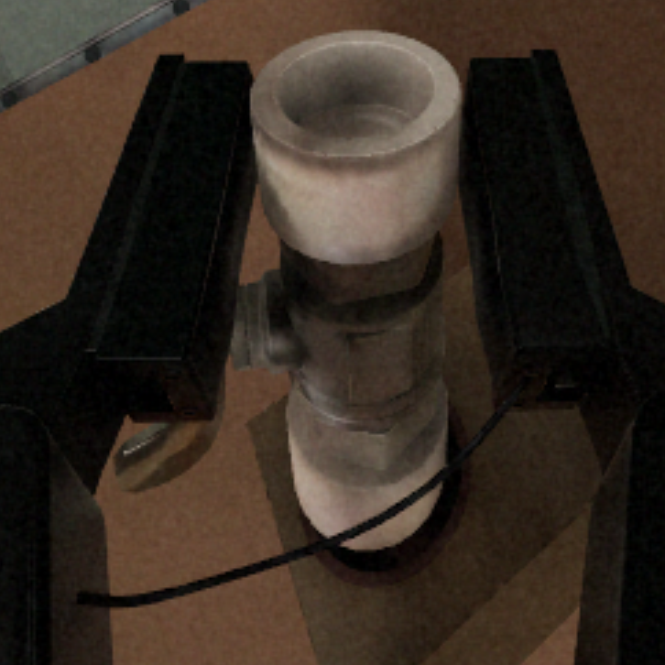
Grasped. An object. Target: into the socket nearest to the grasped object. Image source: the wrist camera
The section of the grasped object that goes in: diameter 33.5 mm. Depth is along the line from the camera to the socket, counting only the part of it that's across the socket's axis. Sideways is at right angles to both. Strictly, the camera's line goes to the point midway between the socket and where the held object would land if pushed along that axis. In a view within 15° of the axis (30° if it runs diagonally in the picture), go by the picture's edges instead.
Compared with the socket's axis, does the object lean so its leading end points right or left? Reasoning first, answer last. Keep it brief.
Leading end at [369, 456]
50 mm back along its center line: [364, 300]
If it were straight, that would be at [297, 313]
The difference has a component of 64.9 px right
At about 5.6 px/mm, that's 64.9 / 5.6 = 11.6 mm
Its rear end leans asin(11.6 / 50) = 13° that way, so its leading end points left
=> Left
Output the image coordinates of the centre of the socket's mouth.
[384, 469]
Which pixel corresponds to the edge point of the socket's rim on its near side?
[425, 551]
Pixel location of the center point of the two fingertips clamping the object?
[358, 86]
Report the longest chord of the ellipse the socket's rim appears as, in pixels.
190
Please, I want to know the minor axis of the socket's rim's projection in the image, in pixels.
148
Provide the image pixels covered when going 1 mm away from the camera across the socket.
4.6
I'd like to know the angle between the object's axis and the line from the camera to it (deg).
28
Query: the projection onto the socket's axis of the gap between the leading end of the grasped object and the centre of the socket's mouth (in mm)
6.3
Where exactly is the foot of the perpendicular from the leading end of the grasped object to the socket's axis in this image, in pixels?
[376, 453]
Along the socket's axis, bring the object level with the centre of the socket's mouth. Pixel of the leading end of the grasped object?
[377, 472]
